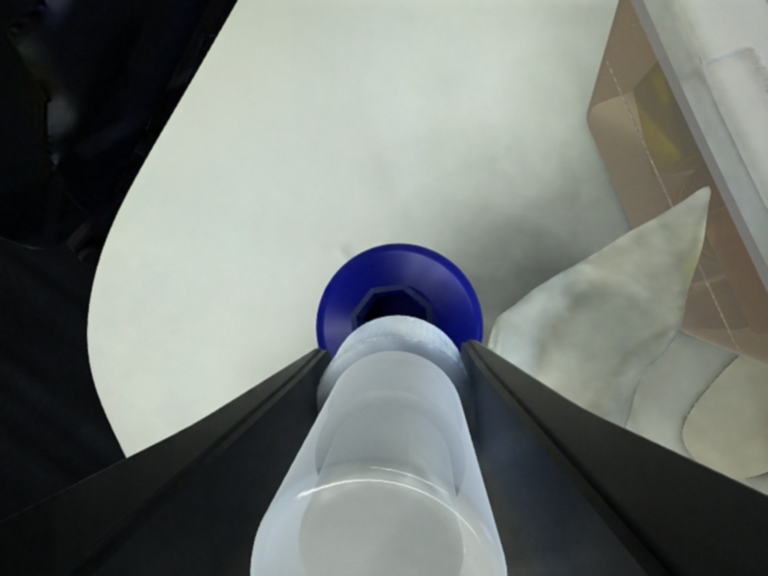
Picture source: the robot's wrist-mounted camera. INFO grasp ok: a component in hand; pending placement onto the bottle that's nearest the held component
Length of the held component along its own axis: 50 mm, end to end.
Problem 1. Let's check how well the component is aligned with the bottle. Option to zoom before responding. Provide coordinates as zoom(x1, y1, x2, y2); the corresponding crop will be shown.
zoom(180, 156, 600, 576)
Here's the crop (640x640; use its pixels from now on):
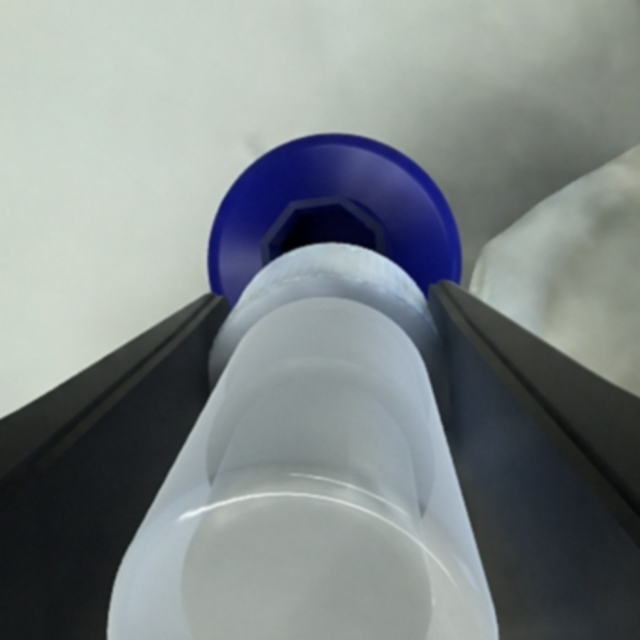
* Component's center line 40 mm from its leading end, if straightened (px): x=294, y=427
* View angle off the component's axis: 19°

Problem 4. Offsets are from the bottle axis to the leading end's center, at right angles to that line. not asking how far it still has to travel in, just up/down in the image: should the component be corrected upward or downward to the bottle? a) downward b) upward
b

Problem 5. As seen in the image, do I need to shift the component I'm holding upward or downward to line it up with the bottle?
upward
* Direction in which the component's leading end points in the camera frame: [0.07, -0.11, 0.99]
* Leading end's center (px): x=332, y=344
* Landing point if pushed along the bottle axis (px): x=339, y=328

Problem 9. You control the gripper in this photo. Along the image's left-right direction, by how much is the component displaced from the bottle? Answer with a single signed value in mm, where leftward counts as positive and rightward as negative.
-2.6 mm

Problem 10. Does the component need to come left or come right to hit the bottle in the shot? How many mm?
Left, 2.6 mm
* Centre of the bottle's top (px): x=323, y=259

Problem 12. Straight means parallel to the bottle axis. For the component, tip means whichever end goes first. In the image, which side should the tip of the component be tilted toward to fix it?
Right

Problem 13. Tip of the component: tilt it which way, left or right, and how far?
2° to the right

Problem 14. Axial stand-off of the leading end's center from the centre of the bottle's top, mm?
Can't tell exactly from nearly end-on: probably 13 to 25 mm. A look from the side would help.

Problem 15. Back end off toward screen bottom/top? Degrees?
Toward screen bottom, 11°

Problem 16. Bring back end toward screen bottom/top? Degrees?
Toward screen top, 11°
